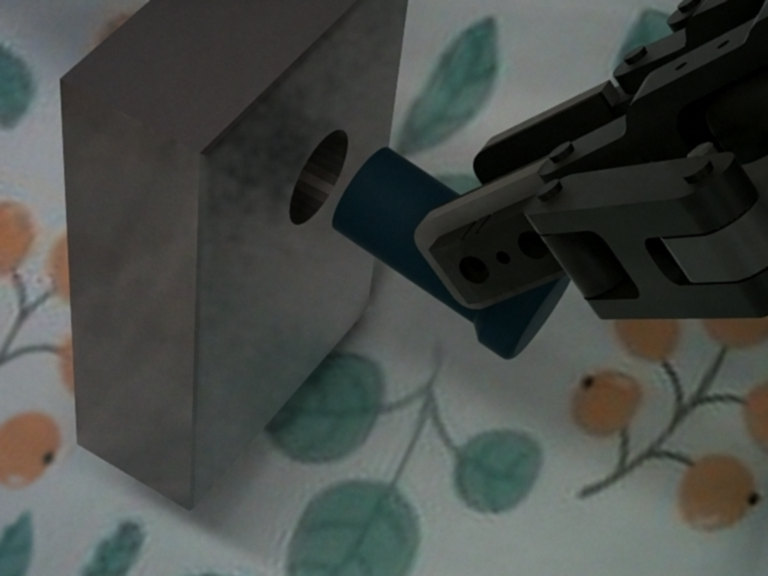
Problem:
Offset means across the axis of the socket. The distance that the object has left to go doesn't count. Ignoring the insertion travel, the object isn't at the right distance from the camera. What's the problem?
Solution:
It's too far from the camera.

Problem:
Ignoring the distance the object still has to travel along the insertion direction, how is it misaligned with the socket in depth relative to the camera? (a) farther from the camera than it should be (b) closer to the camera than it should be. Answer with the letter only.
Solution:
a

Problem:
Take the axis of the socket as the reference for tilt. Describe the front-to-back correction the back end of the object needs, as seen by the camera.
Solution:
Leaning toward the camera

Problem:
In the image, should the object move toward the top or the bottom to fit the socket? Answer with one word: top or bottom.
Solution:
bottom

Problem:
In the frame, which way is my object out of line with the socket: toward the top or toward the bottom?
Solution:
top

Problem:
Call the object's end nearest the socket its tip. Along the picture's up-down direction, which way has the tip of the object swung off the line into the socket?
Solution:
Upward

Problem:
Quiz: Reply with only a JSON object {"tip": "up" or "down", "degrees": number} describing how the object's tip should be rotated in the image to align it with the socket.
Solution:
{"tip": "down", "degrees": 6}

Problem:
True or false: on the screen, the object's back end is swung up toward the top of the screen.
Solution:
False
